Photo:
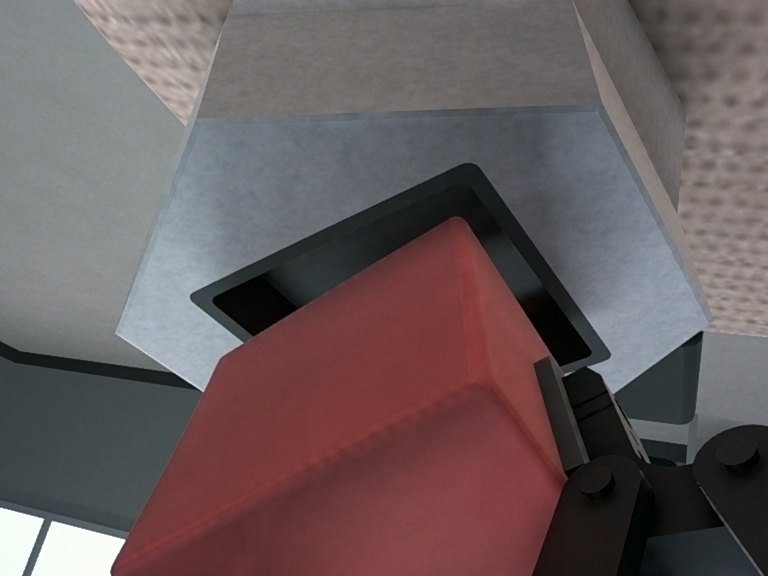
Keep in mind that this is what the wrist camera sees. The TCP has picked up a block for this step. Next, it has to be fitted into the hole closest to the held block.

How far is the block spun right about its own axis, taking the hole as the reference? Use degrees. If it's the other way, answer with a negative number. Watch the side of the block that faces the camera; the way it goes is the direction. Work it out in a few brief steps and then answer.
Across its leading end, its midline runs from [297, 458] to [536, 329]
Matched to the hole, that would run from [296, 456] to [537, 331]
So it's rolled about 1° left
Final answer: -1
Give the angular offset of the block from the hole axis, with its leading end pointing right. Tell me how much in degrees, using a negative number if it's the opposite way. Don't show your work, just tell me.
+1
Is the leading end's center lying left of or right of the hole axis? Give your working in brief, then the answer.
Leading end at [411, 397], hole at [407, 328]
Gap along the axis ≈ 21.1 mm
Pushed straight in, it lands at [410, 330]
Its miss has a component of 2.9 px right
Scale that way ≈ 3.71 px/mm
Offset = 2.9 / 3.71 = 0.8 mm
Final answer: Right
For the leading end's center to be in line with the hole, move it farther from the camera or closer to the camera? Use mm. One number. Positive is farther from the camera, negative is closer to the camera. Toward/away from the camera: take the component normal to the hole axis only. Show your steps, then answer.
Leading end at [411, 397], hole at [407, 328]
Gap along the axis ≈ 21.1 mm
Pushed straight in, it lands at [410, 330]
Its miss has a component of 1.5 px farther from the camera
Scale that way ≈ 2.27 px/mm
Offset = 1.5 / 2.27 = 0.7 mm
Final answer: -0.7
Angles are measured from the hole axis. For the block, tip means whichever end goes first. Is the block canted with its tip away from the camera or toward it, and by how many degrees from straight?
Tip away from the camera, 25°
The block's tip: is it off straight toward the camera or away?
Away, by 25°.
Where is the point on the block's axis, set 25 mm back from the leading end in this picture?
[410, 458]
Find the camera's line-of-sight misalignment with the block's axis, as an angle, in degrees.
32
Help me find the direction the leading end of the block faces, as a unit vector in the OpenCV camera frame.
[0.04, -0.41, 0.91]
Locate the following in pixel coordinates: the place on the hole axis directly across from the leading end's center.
[408, 395]
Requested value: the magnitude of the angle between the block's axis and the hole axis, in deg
25
